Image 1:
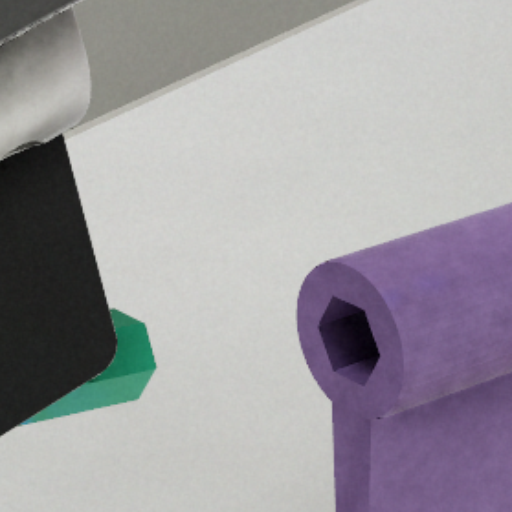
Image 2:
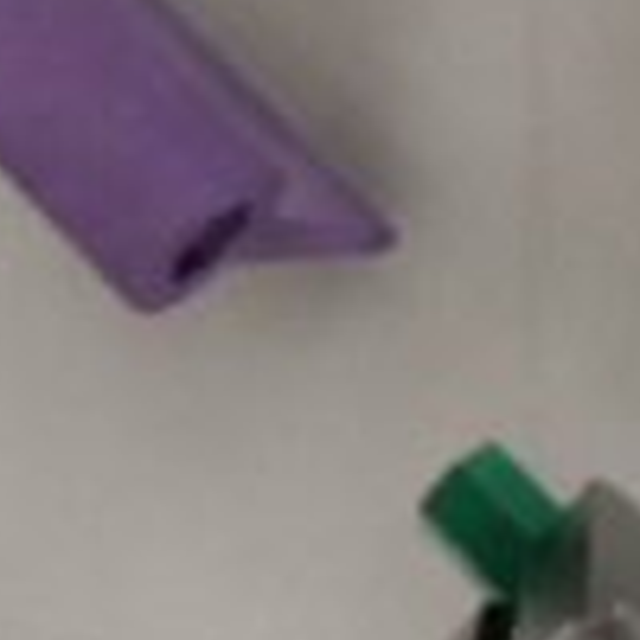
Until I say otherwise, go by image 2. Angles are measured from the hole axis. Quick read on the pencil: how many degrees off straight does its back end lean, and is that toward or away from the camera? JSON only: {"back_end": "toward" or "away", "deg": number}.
{"back_end": "toward", "deg": 6.9}

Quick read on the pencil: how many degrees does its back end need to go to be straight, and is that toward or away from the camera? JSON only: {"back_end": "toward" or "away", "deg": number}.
{"back_end": "away", "deg": 6.9}

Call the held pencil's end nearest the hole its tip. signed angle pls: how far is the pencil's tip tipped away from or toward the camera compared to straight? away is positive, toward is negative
+6.9°

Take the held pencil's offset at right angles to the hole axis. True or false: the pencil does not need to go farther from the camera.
False

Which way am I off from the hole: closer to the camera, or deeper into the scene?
Closer to the camera.
